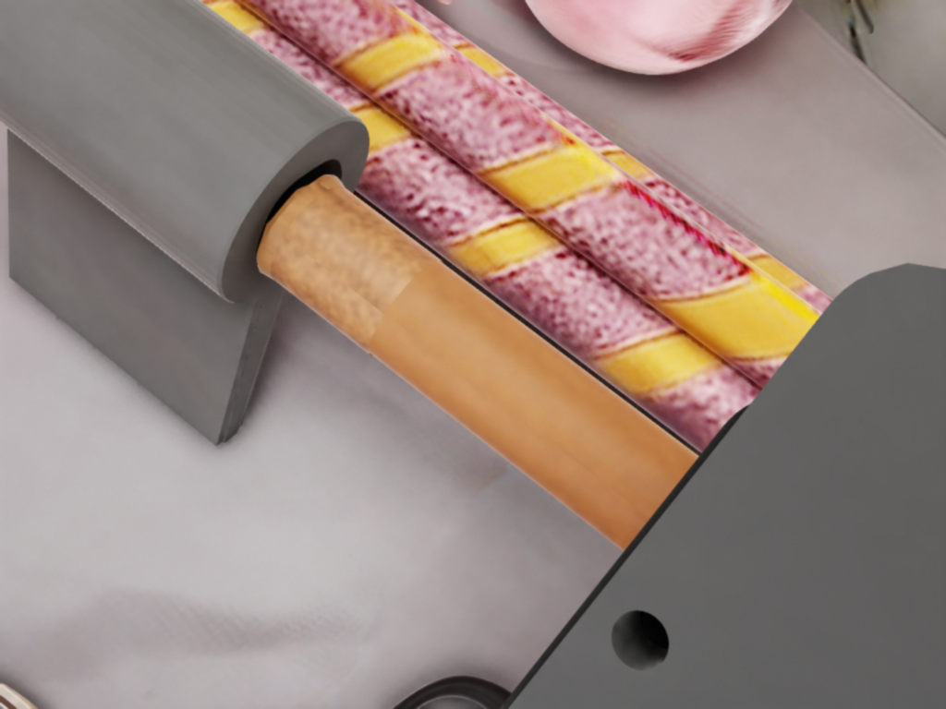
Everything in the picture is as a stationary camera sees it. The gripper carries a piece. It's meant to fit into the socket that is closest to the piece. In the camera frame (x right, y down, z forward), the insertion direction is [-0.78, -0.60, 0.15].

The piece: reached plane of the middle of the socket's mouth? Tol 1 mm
Yes
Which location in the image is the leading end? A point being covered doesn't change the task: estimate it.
[293, 221]
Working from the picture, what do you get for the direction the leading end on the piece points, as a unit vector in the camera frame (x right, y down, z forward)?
[-0.78, -0.60, 0.17]
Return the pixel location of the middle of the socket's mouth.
[298, 214]
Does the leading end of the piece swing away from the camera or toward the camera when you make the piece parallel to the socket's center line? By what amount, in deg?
Toward, 1°
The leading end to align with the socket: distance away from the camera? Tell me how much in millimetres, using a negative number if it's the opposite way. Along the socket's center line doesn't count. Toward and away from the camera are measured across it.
+1.8
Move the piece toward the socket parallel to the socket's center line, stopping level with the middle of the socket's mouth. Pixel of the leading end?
[289, 218]
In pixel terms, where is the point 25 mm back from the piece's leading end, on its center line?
[417, 316]
